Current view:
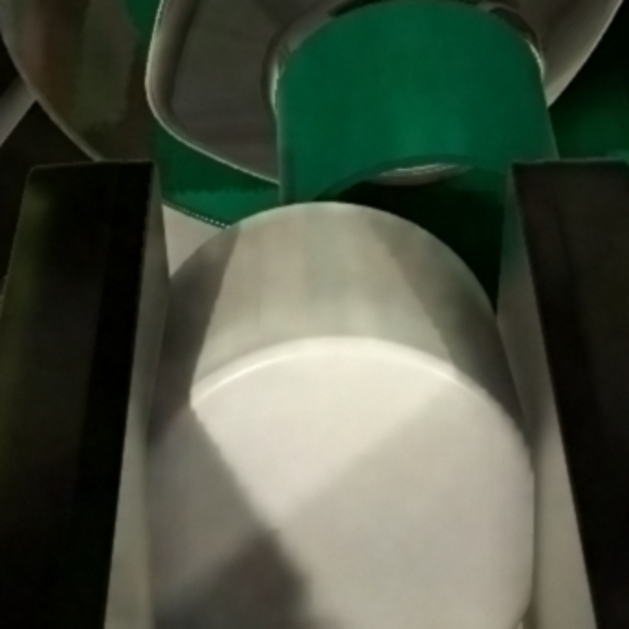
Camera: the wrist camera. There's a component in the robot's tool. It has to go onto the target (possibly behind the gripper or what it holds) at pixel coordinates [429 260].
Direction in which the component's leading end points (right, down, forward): [-0.03, -0.23, 0.97]
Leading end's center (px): [321, 371]
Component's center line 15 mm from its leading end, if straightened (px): [332, 590]
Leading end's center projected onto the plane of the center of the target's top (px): [316, 265]
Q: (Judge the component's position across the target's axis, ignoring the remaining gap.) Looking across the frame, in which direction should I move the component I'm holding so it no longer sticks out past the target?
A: To the right.
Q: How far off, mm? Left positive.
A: 7.7 mm
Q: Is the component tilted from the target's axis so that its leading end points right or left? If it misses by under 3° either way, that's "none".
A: none
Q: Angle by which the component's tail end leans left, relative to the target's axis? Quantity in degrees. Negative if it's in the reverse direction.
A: -2.1
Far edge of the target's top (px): [434, 354]
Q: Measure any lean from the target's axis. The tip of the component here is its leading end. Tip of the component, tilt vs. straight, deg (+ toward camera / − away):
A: -24.0°
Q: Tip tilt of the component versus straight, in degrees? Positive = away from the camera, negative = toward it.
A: +24.0°
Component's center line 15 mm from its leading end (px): [332, 507]
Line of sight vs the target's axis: 49.4°
